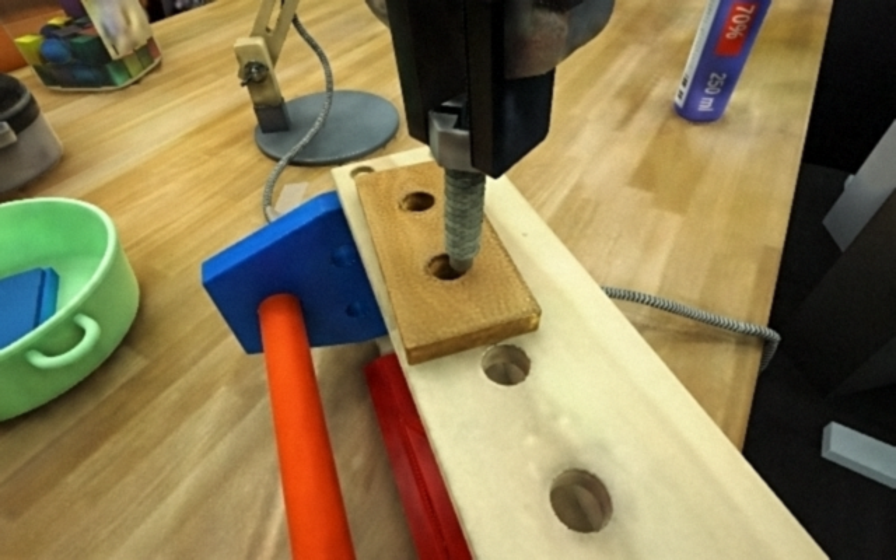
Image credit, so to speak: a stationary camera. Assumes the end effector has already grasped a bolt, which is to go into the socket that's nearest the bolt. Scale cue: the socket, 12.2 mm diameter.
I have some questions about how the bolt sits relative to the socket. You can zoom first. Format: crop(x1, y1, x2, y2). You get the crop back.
crop(390, 140, 600, 350)
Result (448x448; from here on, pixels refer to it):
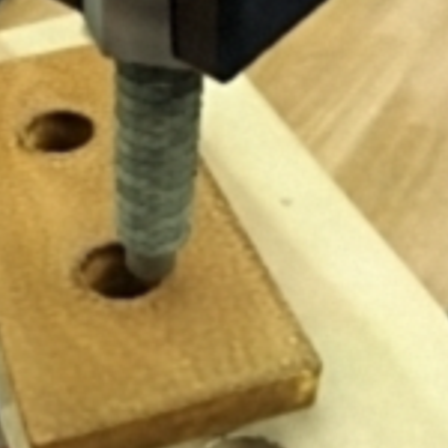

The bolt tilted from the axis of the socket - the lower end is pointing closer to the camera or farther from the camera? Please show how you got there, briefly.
Lower end at (151, 263)
30 mm back along its center line: (158, 99)
If it were straight, that would be at (148, 94)
The difference has a component of 5.5 px closer to the camera
At about 4.69 px/mm, that's 5.5 / 4.69 = 1.2 mm
Its tail end leans asin(1.2 / 30) = 2° that way, so its lower end points farther from the camera
Answer: farther

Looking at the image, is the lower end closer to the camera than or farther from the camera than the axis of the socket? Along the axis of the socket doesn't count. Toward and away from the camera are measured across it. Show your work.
Lower end at (151, 263), socket at (122, 268)
Gap along the axis ≈ 2.6 mm
Pushed straight in, it lands at (151, 276)
Its miss has a component of 8.6 px closer to the camera
Scale that way ≈ 4.71 px/mm
Offset = 8.6 / 4.71 = 1.8 mm
Answer: closer

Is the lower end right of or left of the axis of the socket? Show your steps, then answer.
Lower end at (151, 263), socket at (122, 268)
Gap along the axis ≈ 2.6 mm
Pushed straight in, it lands at (151, 276)
Its miss has a component of 28.4 px right
Scale that way ≈ 6.64 px/mm
Offset = 28.4 / 6.64 = 4.3 mm
Answer: right

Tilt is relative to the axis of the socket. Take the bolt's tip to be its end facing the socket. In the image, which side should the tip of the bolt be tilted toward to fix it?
Right

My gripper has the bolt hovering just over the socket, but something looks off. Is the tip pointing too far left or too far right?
Too far left.
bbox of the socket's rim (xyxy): [82, 241, 162, 298]
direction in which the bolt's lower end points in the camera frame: [-0.01, 0.66, 0.75]
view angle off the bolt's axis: 43°
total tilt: 3°
